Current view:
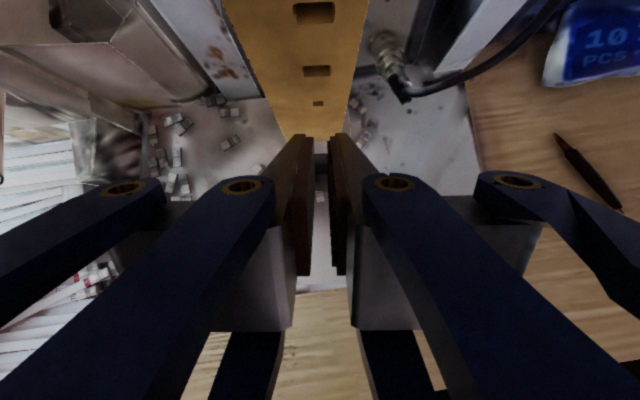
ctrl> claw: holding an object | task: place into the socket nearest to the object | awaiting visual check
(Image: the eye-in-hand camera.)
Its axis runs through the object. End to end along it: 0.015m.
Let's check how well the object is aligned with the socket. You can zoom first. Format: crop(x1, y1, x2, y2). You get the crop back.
crop(230, 60, 440, 270)
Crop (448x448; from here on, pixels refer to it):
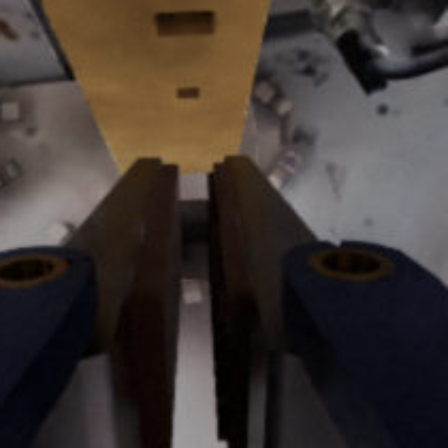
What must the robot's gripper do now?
Tilt the object's back end 4° towards the camera, pivoting on its leading end. Move the object 3 mm towards the camera. Then push it straight in.
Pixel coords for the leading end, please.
(192, 200)
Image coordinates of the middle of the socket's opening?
(184, 24)
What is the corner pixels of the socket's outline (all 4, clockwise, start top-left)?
(150, 13), (218, 10), (216, 34), (154, 37)
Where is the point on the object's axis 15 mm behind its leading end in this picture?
(195, 278)
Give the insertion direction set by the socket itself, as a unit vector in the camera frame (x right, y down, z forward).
[-0.04, -1.00, 0.08]
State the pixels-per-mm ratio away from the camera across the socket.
3.0
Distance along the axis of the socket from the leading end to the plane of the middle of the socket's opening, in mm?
33 mm
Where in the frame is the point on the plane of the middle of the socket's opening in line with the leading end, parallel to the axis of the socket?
(185, 33)
